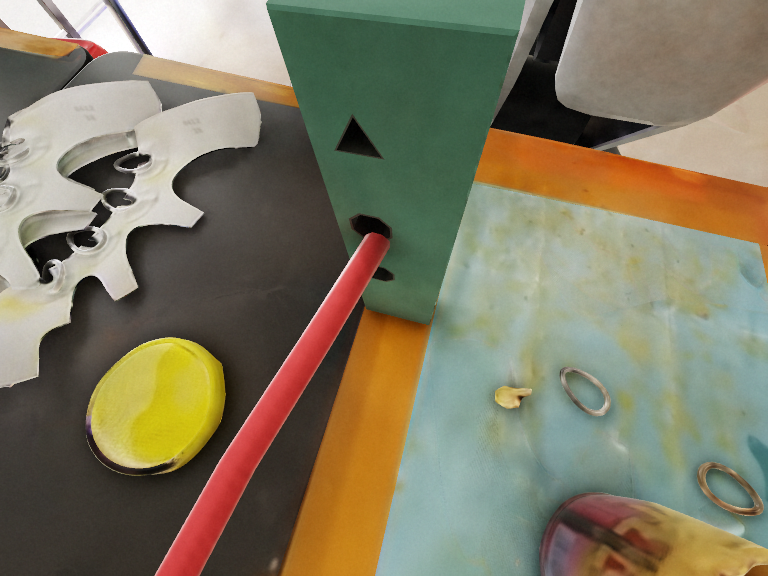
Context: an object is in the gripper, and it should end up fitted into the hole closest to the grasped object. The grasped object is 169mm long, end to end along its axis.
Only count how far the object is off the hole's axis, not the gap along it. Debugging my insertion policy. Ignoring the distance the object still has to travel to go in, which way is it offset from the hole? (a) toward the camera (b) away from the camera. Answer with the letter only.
b

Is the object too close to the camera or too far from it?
Too far

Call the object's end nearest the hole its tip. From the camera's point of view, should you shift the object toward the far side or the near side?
The near side

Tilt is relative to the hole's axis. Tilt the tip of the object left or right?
Left

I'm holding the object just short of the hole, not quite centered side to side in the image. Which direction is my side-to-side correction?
Leftward.
